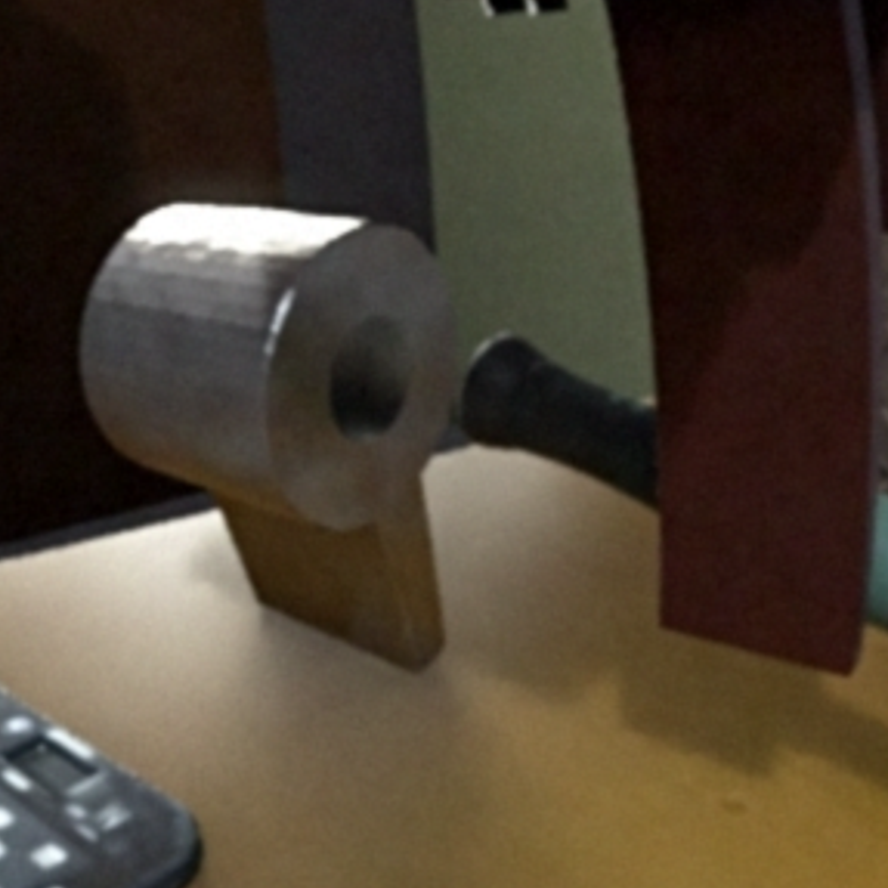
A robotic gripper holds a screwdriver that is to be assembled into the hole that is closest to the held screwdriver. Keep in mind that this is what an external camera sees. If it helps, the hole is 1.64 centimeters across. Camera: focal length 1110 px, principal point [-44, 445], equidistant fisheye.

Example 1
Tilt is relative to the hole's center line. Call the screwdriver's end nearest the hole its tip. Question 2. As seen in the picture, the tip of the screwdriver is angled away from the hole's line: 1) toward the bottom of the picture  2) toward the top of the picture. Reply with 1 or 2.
2
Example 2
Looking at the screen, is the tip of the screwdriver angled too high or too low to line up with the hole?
Too high
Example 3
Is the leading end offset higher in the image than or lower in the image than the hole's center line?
Higher
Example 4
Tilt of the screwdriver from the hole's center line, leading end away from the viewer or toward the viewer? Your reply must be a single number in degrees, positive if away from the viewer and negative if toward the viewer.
-3
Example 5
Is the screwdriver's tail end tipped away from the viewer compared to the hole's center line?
Yes
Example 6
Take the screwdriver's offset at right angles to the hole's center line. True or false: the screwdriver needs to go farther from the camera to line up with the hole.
False
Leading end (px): [480, 383]
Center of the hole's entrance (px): [371, 380]
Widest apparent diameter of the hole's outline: 131 px
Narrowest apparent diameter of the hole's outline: 79 px
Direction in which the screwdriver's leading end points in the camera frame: [-0.51, -0.36, 0.78]
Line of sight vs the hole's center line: 52 degrees
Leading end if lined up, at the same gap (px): [430, 393]
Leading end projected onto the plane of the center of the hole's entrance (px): [423, 370]
